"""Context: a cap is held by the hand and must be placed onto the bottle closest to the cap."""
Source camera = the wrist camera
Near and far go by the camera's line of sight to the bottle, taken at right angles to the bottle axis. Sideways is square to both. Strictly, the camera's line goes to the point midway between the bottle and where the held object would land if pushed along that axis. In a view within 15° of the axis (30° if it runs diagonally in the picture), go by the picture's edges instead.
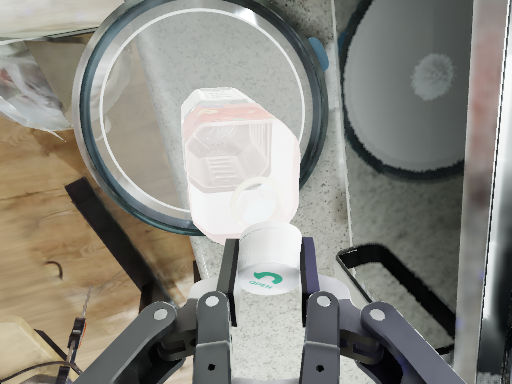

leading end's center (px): (270, 239)
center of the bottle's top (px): (263, 219)
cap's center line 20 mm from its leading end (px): (270, 275)
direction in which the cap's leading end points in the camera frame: [0.03, -0.73, 0.68]
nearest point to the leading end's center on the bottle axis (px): (270, 233)
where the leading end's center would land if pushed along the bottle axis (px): (263, 224)

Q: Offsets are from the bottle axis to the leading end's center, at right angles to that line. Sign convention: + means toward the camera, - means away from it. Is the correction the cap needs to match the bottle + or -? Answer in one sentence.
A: The correction is +.

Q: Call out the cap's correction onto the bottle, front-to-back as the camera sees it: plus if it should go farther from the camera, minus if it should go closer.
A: -2.8 mm

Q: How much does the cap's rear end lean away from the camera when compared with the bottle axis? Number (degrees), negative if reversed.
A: 20
